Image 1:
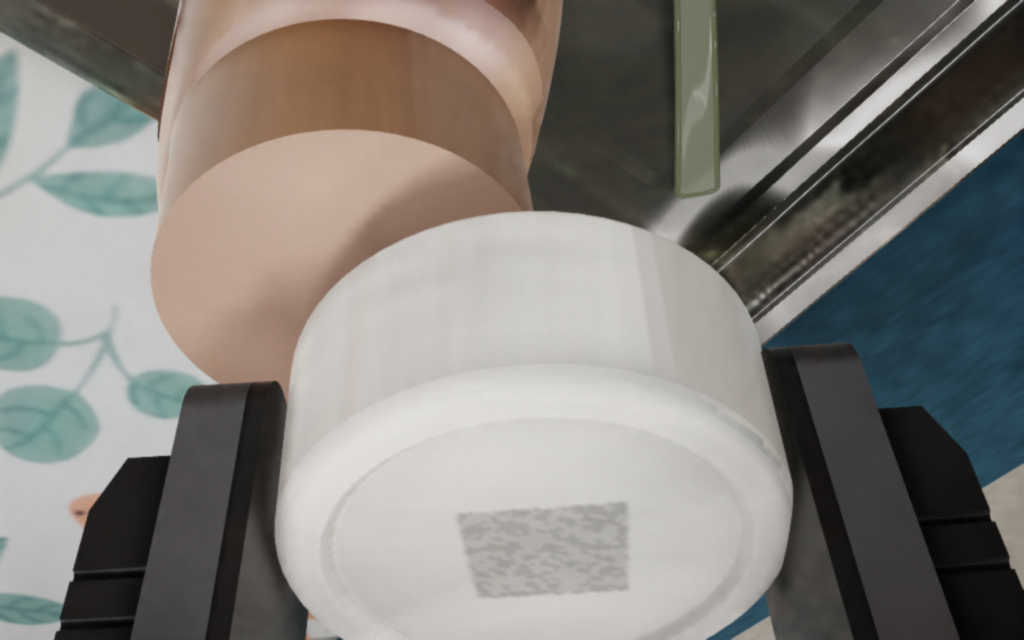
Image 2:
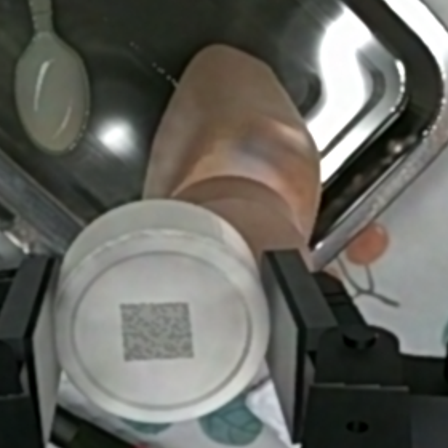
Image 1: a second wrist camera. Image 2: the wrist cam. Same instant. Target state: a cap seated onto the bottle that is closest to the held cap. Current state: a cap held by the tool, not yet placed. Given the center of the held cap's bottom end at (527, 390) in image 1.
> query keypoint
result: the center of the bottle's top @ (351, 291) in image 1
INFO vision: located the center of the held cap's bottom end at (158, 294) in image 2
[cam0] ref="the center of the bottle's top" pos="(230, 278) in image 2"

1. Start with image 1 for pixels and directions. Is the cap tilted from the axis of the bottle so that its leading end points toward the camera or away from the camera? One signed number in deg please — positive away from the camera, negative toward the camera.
0
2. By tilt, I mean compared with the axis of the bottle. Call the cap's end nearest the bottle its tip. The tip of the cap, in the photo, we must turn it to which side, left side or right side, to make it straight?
left
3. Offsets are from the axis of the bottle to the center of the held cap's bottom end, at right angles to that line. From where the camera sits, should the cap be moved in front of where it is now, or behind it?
in front
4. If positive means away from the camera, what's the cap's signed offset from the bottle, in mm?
+1.6 mm
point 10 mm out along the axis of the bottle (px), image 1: (351, 367)
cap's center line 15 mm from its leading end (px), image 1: (535, 528)
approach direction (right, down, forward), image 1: [-0.10, -0.69, 0.71]
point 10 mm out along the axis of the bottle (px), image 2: (233, 297)
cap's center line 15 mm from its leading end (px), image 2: (160, 327)
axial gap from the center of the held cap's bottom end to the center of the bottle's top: 12.9 mm
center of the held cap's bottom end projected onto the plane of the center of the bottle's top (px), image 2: (161, 270)
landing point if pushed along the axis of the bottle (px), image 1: (512, 291)
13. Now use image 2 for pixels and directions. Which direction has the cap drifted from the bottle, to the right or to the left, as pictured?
It has drifted to the left.
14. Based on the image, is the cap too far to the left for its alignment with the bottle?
Yes
